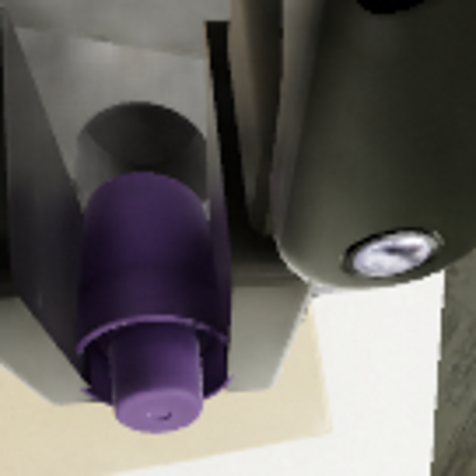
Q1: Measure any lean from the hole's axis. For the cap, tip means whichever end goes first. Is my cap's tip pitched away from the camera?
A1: No.

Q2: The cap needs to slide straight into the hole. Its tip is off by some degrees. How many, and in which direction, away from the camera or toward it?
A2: 2.7 degrees, toward the camera.
